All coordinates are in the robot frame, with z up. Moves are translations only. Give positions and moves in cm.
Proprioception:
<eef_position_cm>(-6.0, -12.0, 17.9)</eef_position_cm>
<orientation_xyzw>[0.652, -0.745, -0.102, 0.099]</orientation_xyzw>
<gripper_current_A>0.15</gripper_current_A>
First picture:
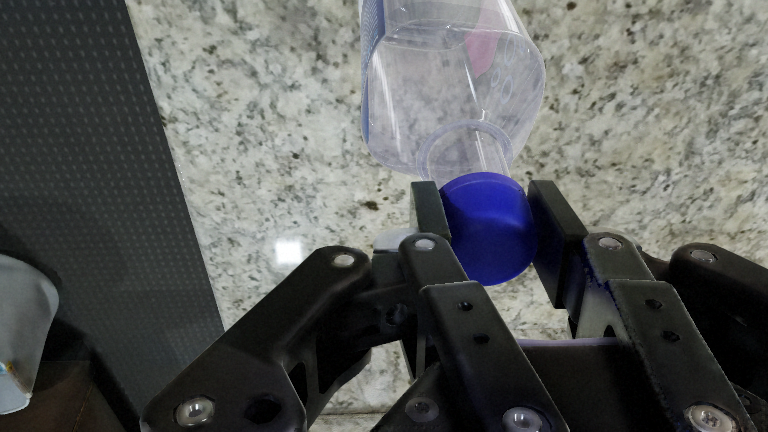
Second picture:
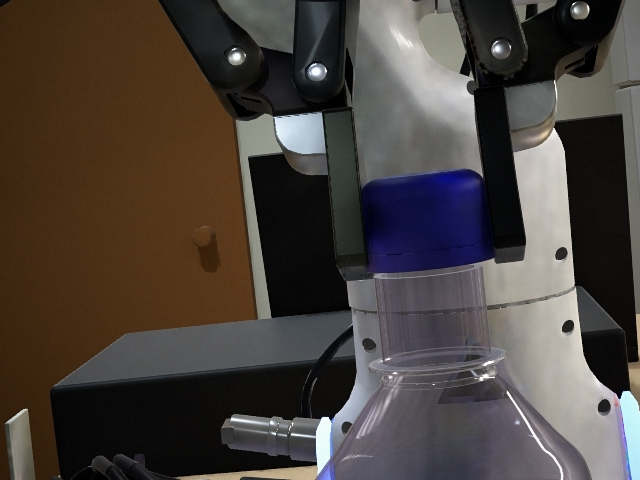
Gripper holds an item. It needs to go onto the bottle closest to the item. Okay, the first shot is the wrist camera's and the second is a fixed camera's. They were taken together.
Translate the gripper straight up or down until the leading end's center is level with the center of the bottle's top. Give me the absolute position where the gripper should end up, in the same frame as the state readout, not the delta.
(-6.0, -12.0, 17.7)
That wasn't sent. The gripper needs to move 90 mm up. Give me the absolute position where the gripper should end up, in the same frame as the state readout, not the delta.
(-6.0, -12.0, 26.9)
